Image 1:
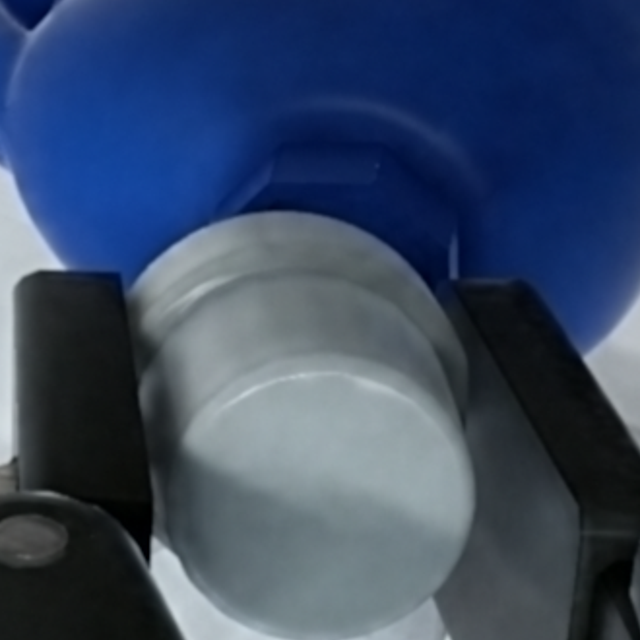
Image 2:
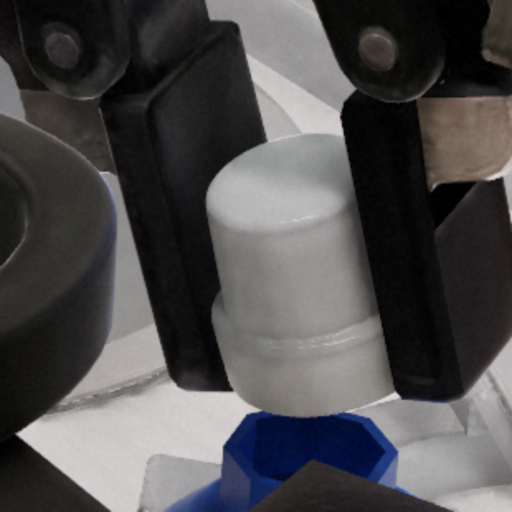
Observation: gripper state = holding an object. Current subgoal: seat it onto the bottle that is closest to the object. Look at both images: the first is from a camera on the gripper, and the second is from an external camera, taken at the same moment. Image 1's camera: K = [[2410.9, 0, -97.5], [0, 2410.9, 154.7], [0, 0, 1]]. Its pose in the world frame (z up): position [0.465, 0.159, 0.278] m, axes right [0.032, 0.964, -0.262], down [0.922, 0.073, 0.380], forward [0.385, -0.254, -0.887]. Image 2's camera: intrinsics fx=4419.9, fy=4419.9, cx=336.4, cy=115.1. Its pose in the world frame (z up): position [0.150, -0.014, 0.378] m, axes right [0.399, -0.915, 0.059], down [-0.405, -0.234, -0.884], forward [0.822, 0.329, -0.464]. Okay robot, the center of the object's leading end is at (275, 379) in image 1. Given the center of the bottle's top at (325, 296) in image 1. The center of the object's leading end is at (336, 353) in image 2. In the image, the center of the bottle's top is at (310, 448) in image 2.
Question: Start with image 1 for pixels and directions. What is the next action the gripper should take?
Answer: Swing the object's rear end 11 degrees left and 12 degrees farther from the camera, pivoting on its leading end. Shift the object 0.2 cm right and 0.1 cm closer to the camera. Then slide it straight on.
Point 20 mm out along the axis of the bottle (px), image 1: (294, 422)
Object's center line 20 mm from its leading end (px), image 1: (311, 483)
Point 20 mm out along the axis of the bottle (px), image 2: (320, 295)
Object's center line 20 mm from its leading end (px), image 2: (297, 204)
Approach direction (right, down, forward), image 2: [-0.06, 0.88, 0.46]
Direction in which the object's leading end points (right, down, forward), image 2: [0.22, 0.84, 0.50]
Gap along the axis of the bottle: 1.3 cm
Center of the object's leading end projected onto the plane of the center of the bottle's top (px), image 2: (330, 450)
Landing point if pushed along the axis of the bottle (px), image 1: (296, 300)
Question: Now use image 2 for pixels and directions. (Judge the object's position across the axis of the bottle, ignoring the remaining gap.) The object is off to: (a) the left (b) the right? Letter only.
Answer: b
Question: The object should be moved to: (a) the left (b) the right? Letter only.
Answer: a
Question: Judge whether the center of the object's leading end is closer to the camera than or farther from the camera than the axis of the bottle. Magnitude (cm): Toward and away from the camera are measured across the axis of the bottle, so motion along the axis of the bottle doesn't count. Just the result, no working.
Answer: 0.0 cm
